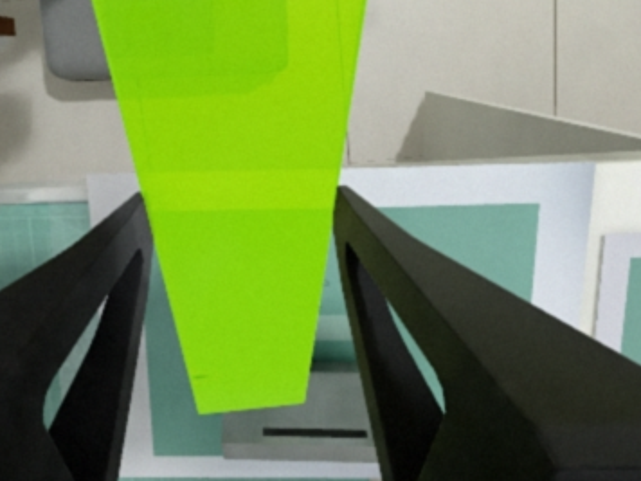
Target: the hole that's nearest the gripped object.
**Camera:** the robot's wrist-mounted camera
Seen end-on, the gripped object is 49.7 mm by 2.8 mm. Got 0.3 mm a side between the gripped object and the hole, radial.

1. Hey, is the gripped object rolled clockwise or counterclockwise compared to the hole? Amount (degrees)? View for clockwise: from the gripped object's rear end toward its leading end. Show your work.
Across its leading end, its midline runs from (199, 411) to (303, 400)
Matched to the hole, that would run from (199, 404) to (304, 406)
So it's rolled about 6° counterclockwise
Answer: 6° counterclockwise
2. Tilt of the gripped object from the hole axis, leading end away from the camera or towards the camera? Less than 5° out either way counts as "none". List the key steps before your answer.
Leading end at (251, 405)
50 mm back along its center line: (249, 358)
If it were straight, that would be at (249, 360)
The difference has a component of 2.1 px away from the camera
At about 2.65 px/mm, that's 2.1 / 2.65 = 0.8 mm
Its rear end leans asin(0.8 / 50) = 1° that way, so its leading end points towards the camera
Answer: none
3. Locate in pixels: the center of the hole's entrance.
(314, 432)
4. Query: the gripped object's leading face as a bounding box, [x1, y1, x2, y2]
[199, 396, 303, 414]
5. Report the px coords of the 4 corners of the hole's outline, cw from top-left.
(262, 427), (366, 429), (367, 438), (262, 436)
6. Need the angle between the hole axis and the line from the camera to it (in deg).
16
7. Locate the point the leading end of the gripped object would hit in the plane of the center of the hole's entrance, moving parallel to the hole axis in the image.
(252, 419)
